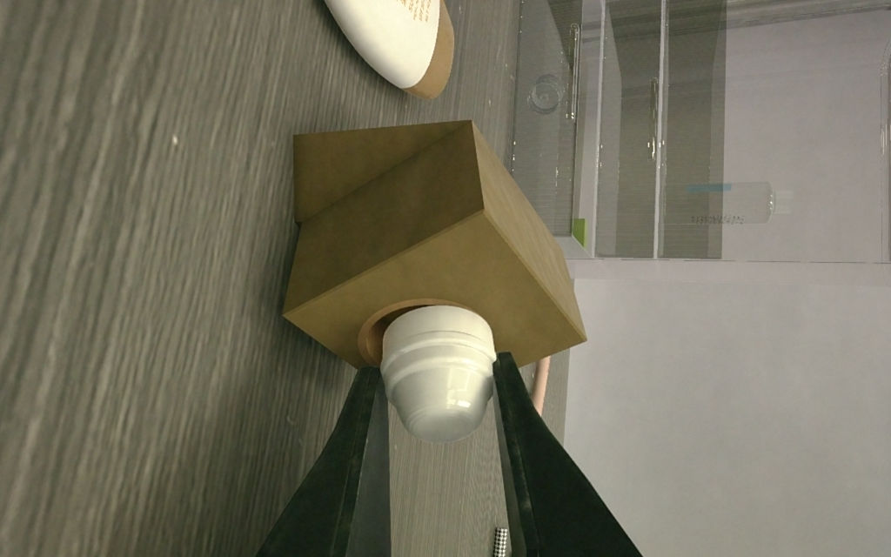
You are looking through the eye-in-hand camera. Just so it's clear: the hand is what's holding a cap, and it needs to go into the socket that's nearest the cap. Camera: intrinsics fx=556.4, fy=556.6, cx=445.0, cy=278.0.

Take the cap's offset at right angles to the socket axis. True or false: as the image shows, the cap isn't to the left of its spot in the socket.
True
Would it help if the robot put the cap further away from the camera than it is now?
Yes
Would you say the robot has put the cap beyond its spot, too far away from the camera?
No
